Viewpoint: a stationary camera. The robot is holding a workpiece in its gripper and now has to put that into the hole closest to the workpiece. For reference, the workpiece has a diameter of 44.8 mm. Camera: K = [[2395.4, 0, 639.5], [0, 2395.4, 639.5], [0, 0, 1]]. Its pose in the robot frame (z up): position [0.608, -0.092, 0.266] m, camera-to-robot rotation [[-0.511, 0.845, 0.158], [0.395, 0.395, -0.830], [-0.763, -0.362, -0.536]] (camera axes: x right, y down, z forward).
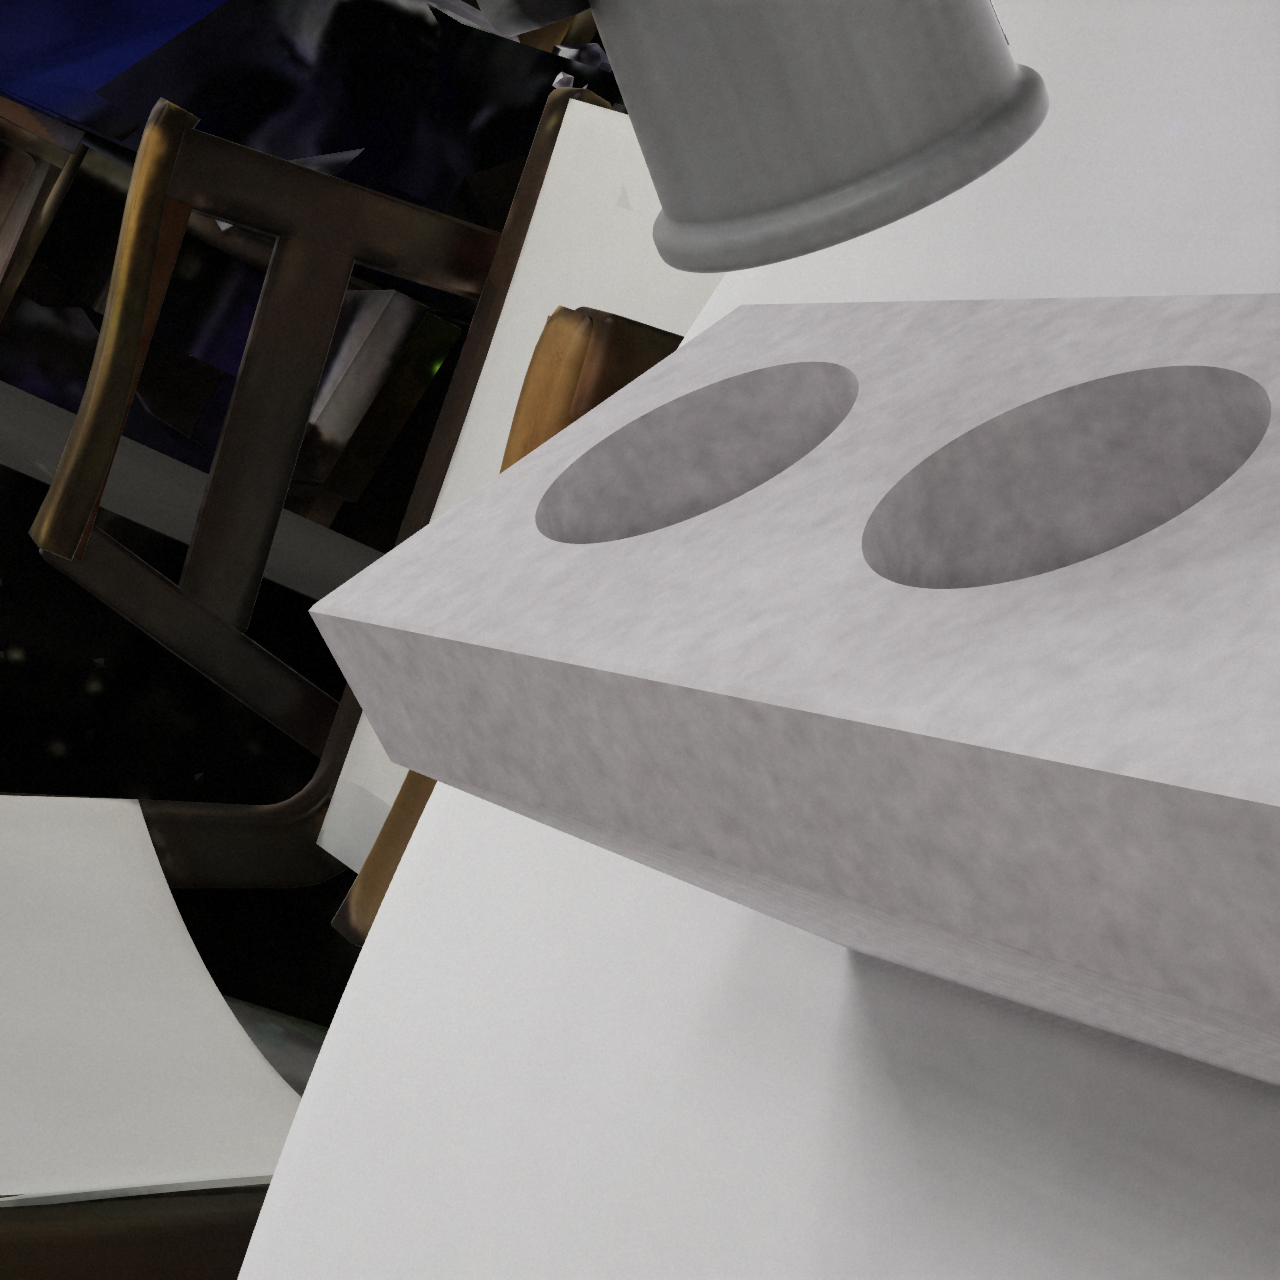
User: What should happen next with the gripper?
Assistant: Shift the workpiece 9.1 mm right and 3.9 mm farther from the camera. Then slide it straight in.
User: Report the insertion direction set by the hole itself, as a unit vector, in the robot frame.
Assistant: [0.55, 0.17, -0.82]
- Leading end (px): (855, 184)
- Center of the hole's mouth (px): (1060, 472)
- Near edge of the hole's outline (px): (1097, 555)
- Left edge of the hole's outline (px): (862, 552)
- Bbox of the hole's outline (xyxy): [861, 365, 1270, 588]
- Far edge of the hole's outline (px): (1028, 401)
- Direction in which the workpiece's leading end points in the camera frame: [0.39, 0.83, 0.39]
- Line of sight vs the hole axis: 67°
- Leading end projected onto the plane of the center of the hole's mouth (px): (991, 514)
